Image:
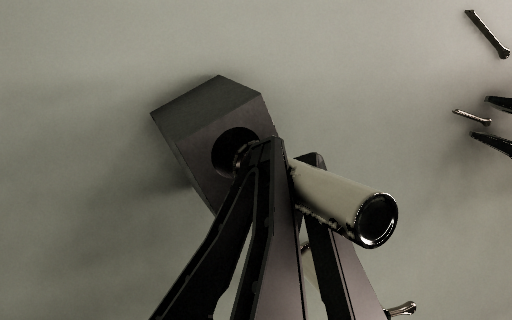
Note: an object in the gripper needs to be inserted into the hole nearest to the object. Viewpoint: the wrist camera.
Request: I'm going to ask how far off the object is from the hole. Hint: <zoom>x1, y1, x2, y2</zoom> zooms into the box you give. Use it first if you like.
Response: <zoom>160, 80, 360, 280</zoom>
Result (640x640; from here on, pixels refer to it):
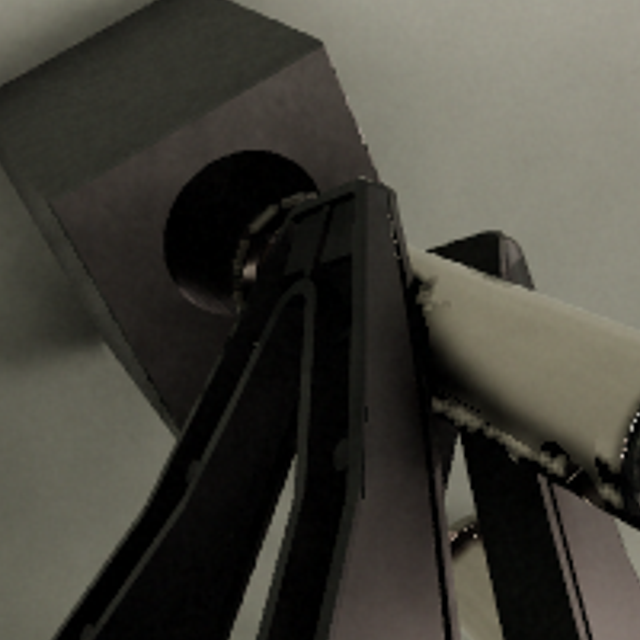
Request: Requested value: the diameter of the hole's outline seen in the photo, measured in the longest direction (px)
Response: 174 px
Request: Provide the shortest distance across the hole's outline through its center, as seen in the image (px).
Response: 151 px
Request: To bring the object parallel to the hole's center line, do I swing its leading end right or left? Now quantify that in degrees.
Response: Right, 3°
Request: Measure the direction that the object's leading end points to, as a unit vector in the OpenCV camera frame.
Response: [-0.46, -0.20, 0.86]
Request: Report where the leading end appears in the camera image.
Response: (298, 268)
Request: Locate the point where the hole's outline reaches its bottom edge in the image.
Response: (247, 314)
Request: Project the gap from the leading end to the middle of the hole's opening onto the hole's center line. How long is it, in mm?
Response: 8.1 mm
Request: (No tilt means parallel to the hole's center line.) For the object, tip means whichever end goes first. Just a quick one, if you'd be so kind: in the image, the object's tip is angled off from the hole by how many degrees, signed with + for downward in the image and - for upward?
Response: +7°
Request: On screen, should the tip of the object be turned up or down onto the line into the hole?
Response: up
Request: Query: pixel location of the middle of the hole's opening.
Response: (246, 234)
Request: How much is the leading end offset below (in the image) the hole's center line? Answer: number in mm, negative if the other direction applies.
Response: 2.0
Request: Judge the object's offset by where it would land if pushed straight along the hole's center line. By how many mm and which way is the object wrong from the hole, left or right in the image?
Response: 3.2 mm right
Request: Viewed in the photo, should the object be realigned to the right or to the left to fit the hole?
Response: Left
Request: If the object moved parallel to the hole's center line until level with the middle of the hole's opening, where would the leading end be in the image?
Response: (271, 246)
